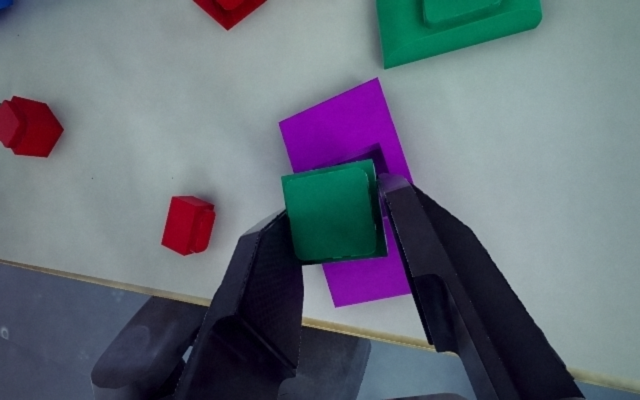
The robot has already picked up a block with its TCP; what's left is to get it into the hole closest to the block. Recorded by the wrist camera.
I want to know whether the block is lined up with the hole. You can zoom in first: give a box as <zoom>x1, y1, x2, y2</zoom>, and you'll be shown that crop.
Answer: <zoom>230, 80, 460, 310</zoom>
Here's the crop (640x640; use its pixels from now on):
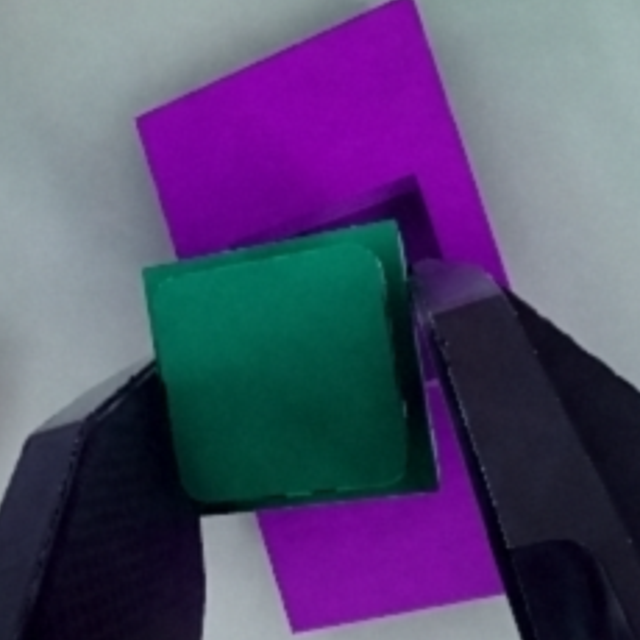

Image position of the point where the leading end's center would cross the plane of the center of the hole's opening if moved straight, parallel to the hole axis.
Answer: [328, 359]

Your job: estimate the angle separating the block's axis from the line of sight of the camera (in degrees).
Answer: 10

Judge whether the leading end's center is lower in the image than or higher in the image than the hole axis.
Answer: lower

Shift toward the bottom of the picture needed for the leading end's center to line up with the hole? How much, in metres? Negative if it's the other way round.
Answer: -0.0087

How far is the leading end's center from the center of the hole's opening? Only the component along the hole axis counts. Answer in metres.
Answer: Unclear when looking along the axis: roughly 0.0120 to 0.0240 m. A look from the side would help.

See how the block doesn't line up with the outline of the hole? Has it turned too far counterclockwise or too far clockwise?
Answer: clockwise

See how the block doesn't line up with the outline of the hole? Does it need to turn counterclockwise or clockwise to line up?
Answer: counterclockwise

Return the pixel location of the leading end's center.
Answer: [308, 366]

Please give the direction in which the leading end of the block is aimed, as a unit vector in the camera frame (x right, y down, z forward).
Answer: [0.24, -0.01, 0.97]

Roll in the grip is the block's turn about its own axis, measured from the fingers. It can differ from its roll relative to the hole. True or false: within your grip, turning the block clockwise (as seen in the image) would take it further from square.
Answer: True

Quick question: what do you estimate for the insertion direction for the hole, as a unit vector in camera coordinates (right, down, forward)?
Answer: [0.31, -0.04, 0.95]

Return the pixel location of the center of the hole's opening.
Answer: [348, 304]

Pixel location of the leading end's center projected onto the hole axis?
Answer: [330, 304]

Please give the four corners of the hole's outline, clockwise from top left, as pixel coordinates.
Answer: [227, 243], [415, 172], [481, 372], [285, 428]
